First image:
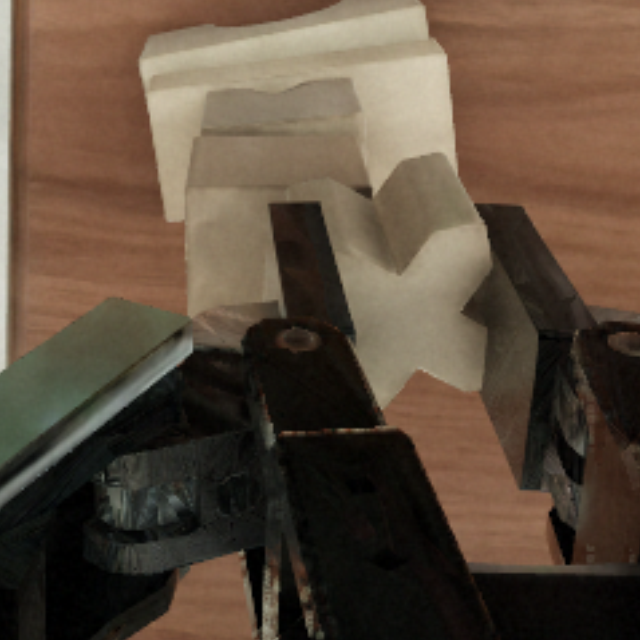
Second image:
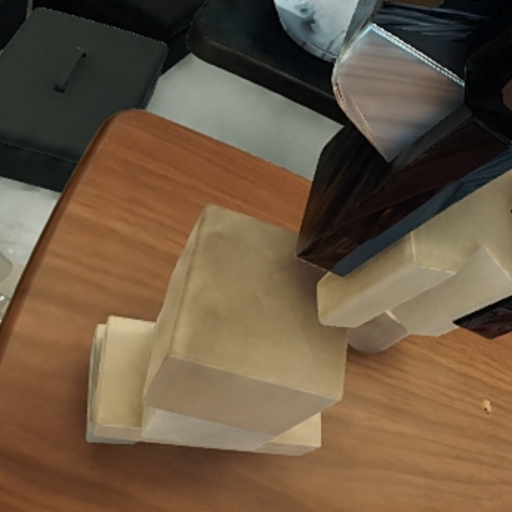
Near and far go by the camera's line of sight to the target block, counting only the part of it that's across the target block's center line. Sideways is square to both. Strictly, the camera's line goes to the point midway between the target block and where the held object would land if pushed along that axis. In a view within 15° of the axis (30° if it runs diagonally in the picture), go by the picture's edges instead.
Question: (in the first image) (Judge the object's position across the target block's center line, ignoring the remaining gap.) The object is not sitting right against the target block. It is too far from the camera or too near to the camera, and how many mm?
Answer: Too near to the camera, by 5.8 mm.
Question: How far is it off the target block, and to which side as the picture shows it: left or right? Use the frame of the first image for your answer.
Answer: 15.9 mm to the right
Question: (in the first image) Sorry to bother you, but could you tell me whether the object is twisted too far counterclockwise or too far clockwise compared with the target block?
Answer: Counterclockwise
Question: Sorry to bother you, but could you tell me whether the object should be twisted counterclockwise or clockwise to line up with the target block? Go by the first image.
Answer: Clockwise
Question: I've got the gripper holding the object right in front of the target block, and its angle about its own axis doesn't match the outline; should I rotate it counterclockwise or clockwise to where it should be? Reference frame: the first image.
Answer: Rotate it 13° clockwise.
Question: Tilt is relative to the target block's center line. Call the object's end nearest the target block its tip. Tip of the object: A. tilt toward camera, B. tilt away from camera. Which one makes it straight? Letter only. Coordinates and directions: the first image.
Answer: B
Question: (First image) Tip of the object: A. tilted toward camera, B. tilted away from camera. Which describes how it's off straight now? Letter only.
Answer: A
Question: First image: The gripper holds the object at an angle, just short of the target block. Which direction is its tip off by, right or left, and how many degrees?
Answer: Left, 2 degrees
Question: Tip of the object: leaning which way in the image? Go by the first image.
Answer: Left
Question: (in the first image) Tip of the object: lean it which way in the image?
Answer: Right
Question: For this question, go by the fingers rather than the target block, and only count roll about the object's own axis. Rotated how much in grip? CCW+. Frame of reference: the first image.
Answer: +15°
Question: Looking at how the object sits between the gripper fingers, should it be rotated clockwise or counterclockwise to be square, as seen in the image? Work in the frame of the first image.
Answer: Clockwise
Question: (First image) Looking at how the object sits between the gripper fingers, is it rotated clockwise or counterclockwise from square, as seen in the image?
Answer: Counterclockwise
